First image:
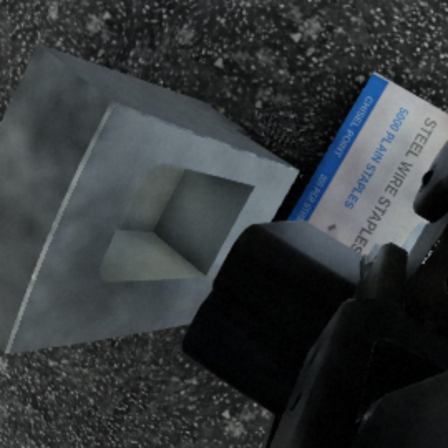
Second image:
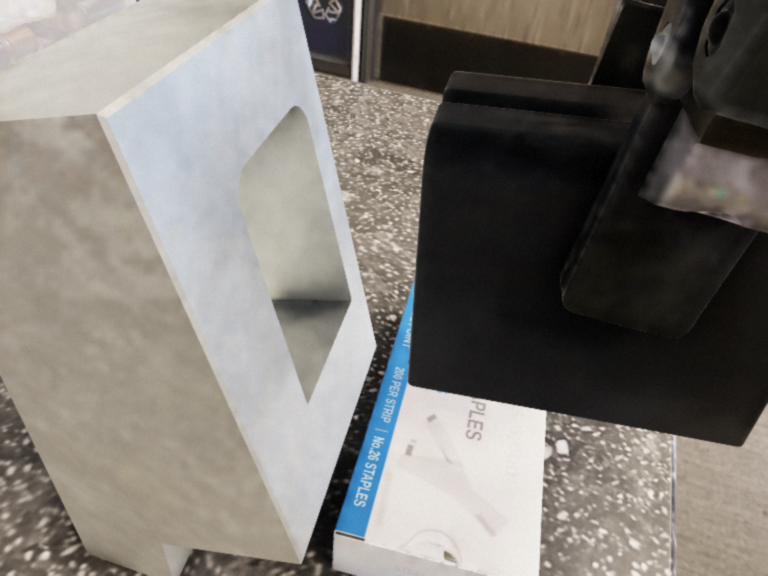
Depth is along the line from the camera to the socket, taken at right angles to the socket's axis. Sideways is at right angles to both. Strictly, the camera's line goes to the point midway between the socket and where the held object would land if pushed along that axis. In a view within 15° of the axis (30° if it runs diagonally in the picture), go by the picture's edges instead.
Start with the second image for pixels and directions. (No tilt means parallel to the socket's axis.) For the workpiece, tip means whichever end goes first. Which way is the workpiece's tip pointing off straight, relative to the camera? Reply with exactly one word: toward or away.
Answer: toward

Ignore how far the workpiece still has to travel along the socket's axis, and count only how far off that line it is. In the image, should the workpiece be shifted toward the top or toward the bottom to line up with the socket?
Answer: Toward the bottom

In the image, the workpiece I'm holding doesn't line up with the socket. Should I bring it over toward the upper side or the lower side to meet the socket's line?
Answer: lower

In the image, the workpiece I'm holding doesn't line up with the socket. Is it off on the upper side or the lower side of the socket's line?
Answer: upper

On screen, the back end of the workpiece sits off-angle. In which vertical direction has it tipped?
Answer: Down

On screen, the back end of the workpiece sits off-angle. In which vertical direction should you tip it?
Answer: Up

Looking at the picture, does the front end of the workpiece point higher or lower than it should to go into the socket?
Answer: higher

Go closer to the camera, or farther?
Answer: Farther.

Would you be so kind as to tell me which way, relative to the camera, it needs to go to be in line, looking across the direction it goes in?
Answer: Away from the camera

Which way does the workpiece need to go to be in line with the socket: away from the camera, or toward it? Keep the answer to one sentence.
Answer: It needs to go away from the camera.
